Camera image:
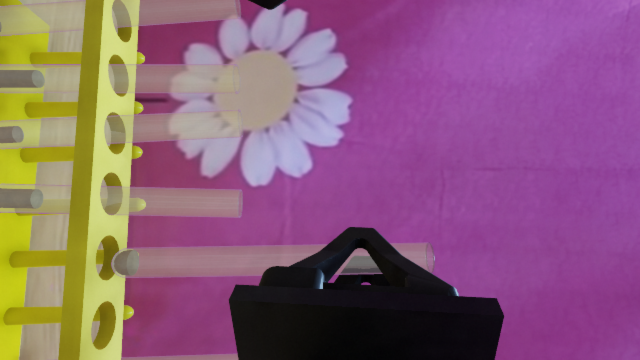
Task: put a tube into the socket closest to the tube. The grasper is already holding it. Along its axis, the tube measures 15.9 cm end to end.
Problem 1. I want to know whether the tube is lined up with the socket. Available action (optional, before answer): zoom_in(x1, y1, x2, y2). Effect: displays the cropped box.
zoom_in(60, 180, 240, 360)
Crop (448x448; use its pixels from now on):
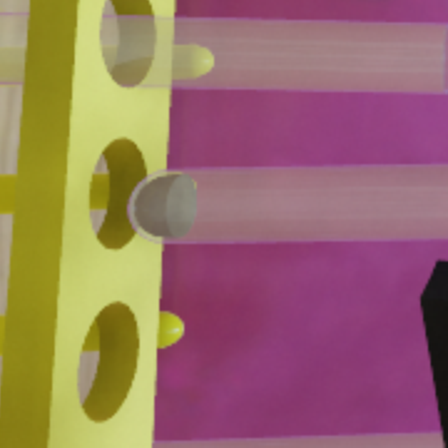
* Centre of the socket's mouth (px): [119, 193]
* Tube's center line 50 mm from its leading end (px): [377, 202]
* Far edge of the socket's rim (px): [147, 192]
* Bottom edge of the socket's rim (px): [115, 250]
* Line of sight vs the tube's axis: 61°
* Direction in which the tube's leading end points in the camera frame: [-1.00, 0.02, 0.02]
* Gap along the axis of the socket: 2.0 mm
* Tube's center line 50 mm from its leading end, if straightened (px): [380, 199]
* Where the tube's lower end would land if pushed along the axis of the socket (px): [123, 206]
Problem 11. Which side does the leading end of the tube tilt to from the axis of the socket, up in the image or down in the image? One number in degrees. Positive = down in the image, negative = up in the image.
-1
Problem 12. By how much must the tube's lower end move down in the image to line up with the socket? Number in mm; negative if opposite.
-2.7
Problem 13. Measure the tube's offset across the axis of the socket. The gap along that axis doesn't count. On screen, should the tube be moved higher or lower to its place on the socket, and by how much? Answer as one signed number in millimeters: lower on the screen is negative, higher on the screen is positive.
+2.7 mm
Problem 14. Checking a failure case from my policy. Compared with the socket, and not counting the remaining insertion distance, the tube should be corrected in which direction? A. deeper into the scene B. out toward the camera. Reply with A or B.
B
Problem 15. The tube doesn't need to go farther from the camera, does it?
No, it doesn't.
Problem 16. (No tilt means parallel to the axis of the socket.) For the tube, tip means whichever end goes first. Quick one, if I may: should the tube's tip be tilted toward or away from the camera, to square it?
Toward
